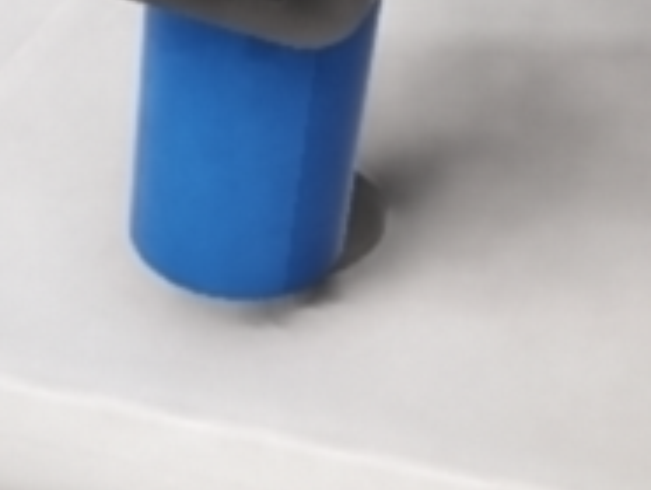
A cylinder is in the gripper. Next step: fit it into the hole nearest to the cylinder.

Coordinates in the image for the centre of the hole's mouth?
(281, 215)
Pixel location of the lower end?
(236, 232)
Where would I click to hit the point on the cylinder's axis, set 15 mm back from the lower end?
(255, 71)
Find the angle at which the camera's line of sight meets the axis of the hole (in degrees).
53 deg
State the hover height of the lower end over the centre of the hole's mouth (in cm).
0.3 cm
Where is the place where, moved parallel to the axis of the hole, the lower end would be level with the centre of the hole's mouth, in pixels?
(238, 267)
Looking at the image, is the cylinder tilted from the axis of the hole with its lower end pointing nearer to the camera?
No
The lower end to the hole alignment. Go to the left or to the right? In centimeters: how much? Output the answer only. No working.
Right, 0.3 cm
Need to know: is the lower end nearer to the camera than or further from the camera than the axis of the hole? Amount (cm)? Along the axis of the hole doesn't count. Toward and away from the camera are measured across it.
Nearer, 0.6 cm
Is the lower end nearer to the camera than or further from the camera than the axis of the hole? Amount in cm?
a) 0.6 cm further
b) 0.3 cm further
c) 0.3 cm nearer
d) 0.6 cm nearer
d
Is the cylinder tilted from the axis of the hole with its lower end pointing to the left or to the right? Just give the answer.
Left
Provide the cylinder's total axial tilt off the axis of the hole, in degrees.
8 deg
